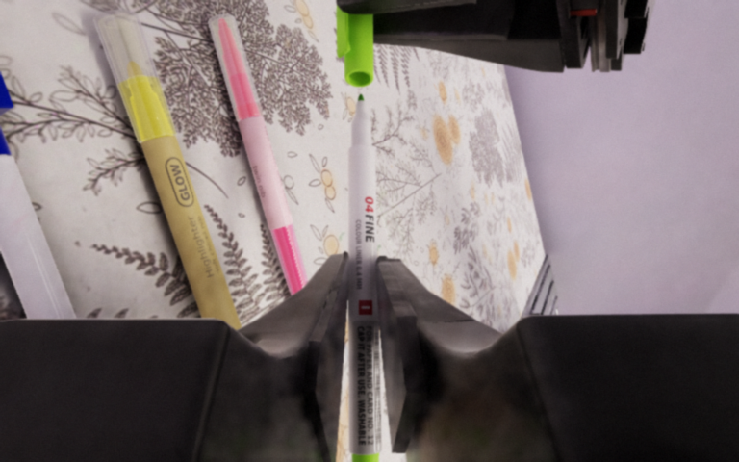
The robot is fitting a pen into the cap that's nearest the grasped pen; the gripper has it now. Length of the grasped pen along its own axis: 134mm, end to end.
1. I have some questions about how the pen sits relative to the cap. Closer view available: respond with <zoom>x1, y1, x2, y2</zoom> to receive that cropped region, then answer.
<zoom>310, 50, 420, 160</zoom>
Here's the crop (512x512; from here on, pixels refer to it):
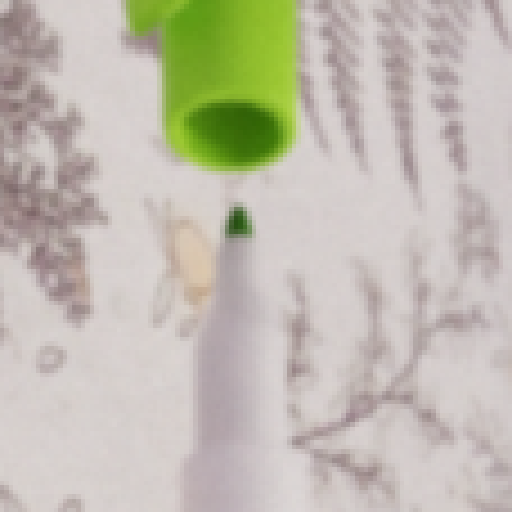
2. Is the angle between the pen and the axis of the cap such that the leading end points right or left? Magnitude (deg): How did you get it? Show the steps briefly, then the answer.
Leading end at (238, 207)
20 mm back along its center line: (240, 428)
If it were straight, that would be at (240, 427)
The difference has a component of 0.0 px left
At about 12.46 px/mm, that's 0.0 / 12.46 = 0.0 mm
Its back end leans asin(0.0 / 20) = 0° that way
Final answer: 0°
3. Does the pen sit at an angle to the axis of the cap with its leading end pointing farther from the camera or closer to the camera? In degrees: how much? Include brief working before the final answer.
Leading end at (238, 207)
20 mm back along its center line: (240, 428)
If it were straight, that would be at (240, 427)
The difference has a component of 0.9 px farther from the camera
At about 5.75 px/mm, that's 0.9 / 5.75 = 0.2 mm
Its back end leans asin(0.2 / 20) = 1° that way, so its leading end points closer to the camera
Final answer: Closer, 1°
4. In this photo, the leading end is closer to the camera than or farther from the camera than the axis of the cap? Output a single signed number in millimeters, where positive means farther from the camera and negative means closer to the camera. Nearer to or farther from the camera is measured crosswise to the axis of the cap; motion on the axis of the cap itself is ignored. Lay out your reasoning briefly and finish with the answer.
Leading end at (238, 207), cap at (230, 133)
Gap along the axis ≈ 4.7 mm
Pushed straight in, it lands at (237, 157)
Its miss has a component of 24.2 px farther from the camera
Scale that way ≈ 7.21 px/mm
Offset = 24.2 / 7.21 = 3.4 mm
Final answer: 3.4
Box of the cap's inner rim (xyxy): [179, 101, 281, 162]
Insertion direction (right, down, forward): [-0.02, -0.96, 0.26]
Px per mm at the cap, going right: 12.2
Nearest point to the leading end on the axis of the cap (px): (231, 184)
